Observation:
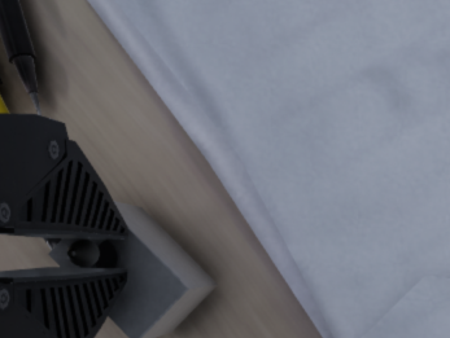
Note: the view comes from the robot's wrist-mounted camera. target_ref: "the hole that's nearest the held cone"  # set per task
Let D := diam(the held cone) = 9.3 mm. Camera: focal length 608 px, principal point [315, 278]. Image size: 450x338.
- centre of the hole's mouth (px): [97, 257]
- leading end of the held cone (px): [85, 253]
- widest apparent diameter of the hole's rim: 42 px
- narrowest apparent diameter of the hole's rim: 39 px
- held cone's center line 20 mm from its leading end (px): [71, 253]
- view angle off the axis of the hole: 26°
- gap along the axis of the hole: 2 mm
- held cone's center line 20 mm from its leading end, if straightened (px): [53, 252]
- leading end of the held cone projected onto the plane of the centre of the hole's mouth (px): [87, 253]
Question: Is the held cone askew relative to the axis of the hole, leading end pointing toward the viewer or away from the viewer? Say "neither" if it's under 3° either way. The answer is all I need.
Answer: away
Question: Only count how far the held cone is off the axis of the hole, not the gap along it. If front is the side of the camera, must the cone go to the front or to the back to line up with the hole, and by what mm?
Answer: To the front, 4 mm.
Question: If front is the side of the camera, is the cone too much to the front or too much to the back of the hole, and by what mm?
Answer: Too much to the back, 4 mm.
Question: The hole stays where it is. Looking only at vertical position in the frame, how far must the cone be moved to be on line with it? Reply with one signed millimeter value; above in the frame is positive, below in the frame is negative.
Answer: -1 mm
